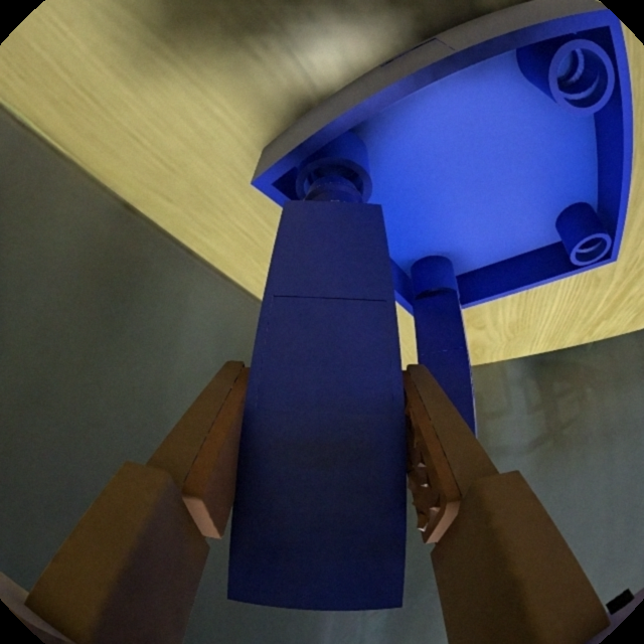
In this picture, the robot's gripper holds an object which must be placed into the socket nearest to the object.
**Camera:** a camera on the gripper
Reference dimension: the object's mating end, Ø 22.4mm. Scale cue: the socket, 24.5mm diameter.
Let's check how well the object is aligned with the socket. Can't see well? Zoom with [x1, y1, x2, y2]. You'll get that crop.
[180, 50, 550, 420]
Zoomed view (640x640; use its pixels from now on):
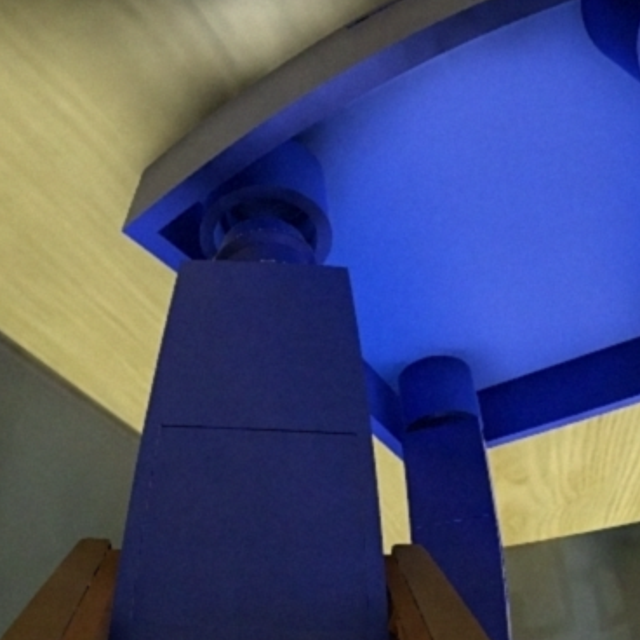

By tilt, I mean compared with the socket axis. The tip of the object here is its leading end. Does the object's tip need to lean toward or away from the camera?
It needs to lean toward the camera.

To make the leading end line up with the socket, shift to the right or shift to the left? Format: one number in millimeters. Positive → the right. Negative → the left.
+0.4

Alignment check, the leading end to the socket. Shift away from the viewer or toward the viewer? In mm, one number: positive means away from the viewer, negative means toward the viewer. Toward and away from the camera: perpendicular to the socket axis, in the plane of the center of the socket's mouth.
+0.2
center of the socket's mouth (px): [265, 239]
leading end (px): [263, 253]
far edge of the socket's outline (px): [264, 277]
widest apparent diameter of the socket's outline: 104 px
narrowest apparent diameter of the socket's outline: 79 px
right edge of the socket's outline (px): [317, 242]
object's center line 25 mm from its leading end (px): [260, 324]
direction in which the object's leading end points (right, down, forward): [0.05, -0.85, 0.53]
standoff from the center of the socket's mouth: 5.4 mm
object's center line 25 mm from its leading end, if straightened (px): [260, 333]
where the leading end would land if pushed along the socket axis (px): [264, 239]
